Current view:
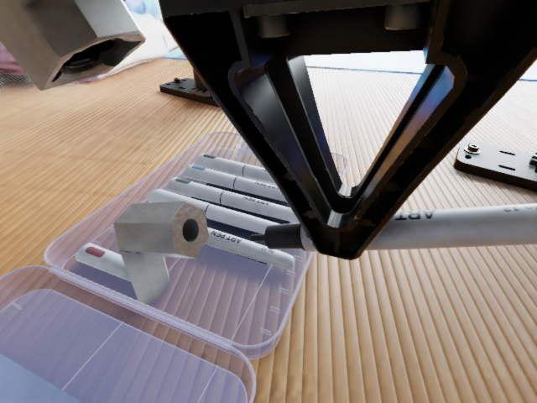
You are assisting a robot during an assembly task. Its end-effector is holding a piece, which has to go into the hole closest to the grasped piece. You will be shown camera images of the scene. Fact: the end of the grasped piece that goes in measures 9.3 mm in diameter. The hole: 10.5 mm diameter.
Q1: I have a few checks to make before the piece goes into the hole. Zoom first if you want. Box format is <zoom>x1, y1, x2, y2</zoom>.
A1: <zoom>150, 180, 320, 350</zoom>
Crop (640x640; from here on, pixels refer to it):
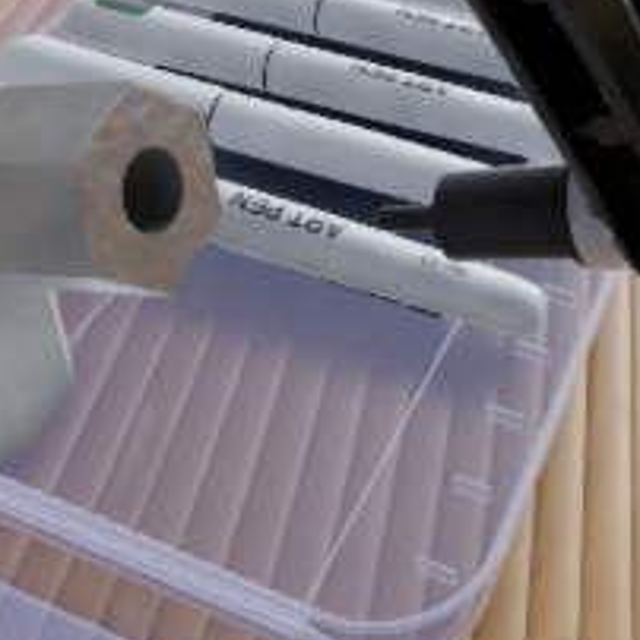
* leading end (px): (377, 219)
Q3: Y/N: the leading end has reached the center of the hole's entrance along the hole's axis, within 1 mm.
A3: no
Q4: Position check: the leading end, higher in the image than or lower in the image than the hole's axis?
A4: lower
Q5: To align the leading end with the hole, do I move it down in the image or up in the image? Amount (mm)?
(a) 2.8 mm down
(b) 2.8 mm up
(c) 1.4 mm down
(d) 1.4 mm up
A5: b
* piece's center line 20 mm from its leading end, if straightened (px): (555, 224)
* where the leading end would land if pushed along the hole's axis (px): (146, 214)
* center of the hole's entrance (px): (153, 190)
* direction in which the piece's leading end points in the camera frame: [-0.86, 0.11, 0.51]
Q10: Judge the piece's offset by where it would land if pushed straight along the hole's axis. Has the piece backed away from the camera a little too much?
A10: No
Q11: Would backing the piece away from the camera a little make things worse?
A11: No
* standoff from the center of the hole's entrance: 31.8 mm
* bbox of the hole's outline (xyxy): [122, 146, 182, 234]
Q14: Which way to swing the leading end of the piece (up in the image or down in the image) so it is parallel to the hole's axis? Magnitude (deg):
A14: up, 4°
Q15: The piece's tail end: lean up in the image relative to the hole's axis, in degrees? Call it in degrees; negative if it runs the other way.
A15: 4
